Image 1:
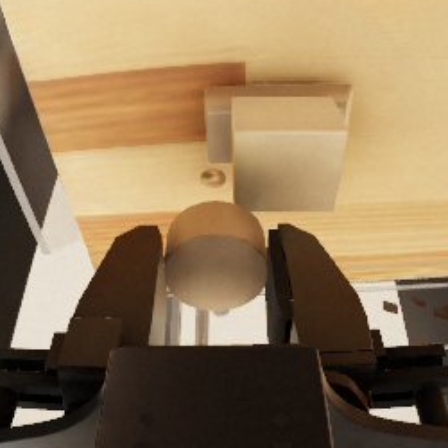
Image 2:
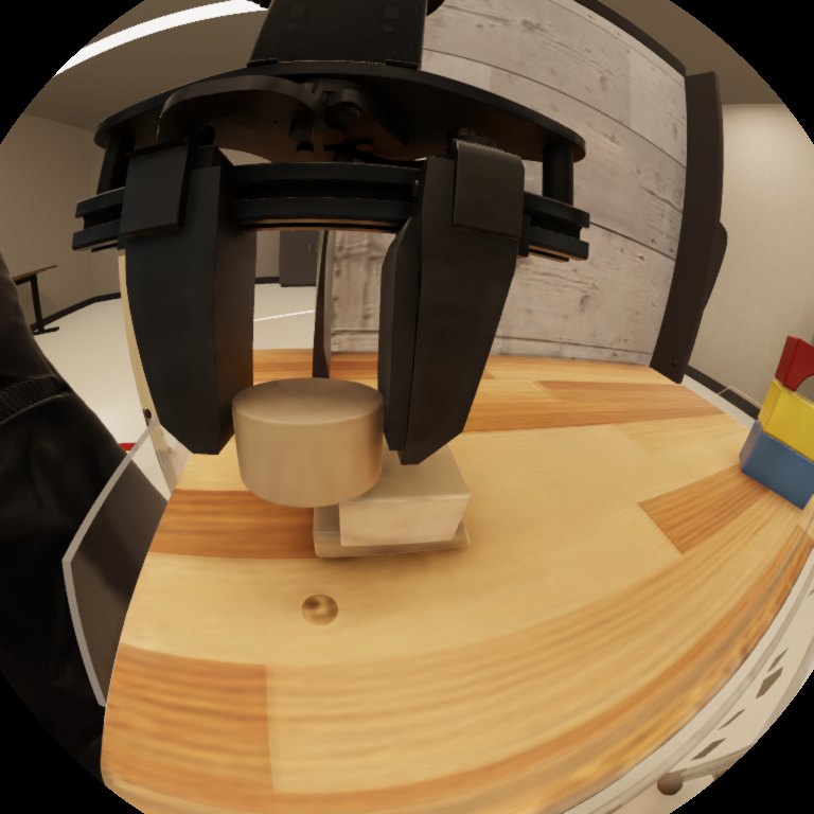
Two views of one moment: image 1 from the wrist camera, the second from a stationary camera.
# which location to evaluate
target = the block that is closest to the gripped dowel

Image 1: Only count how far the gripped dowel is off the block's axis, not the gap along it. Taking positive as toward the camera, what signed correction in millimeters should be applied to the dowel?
+13.8 mm
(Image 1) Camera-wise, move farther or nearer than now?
Nearer
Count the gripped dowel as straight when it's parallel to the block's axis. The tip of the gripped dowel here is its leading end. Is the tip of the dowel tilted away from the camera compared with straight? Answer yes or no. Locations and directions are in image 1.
yes
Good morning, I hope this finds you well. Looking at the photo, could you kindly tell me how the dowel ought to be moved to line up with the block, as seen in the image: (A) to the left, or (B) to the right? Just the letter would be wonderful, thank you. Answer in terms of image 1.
B
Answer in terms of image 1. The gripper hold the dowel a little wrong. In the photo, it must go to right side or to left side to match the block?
Right side
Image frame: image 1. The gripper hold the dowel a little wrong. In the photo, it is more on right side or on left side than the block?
Left side
